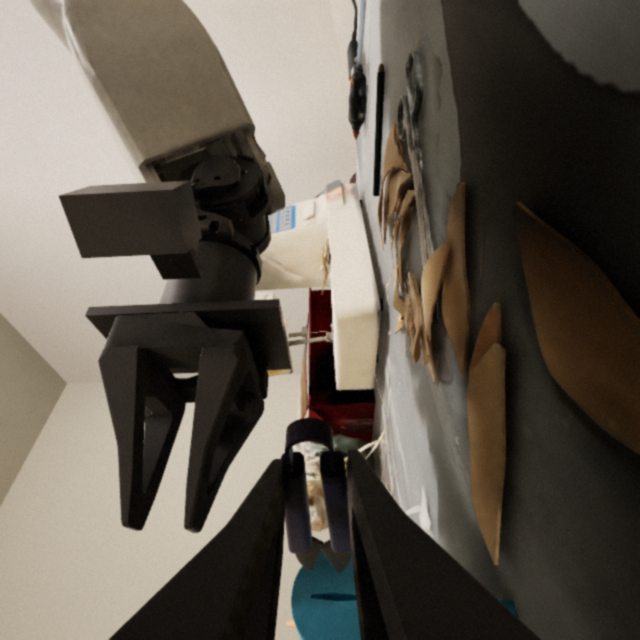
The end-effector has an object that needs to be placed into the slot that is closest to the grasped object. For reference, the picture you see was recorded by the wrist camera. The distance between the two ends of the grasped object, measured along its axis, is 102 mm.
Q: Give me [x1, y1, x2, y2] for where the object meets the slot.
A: [260, 470, 410, 620]
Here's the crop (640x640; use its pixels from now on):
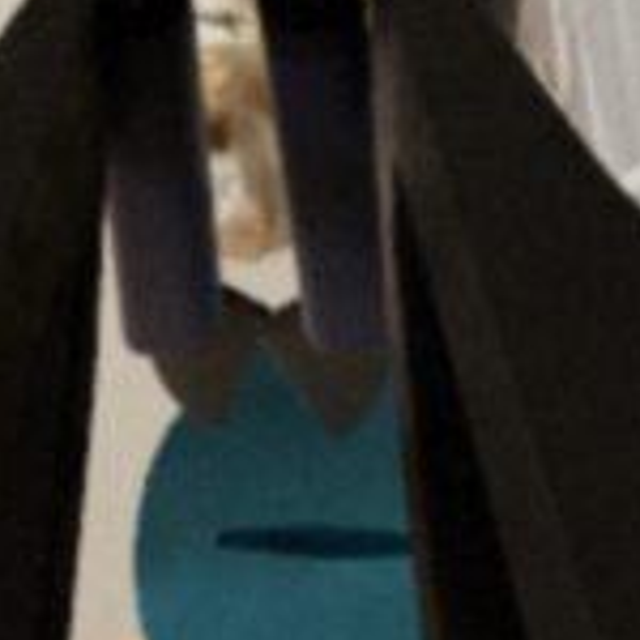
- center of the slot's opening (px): (328, 542)
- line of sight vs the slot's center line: 15 deg
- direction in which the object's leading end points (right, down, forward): [0.05, 0.78, 0.62]
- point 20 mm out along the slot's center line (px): (324, 473)
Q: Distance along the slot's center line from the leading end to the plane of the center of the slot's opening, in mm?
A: Unclear when looking along the axis: probably 11 to 33 mm. A look from the side would help.
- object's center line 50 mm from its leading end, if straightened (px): (254, 213)
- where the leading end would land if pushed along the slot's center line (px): (284, 491)
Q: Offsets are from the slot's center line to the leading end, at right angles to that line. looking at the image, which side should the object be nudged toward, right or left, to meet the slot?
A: right
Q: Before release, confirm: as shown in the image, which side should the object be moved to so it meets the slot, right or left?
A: Right
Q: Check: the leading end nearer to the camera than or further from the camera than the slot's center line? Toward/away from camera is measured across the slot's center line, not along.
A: further
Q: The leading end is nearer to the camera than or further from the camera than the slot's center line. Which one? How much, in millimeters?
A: further, 4.8 mm
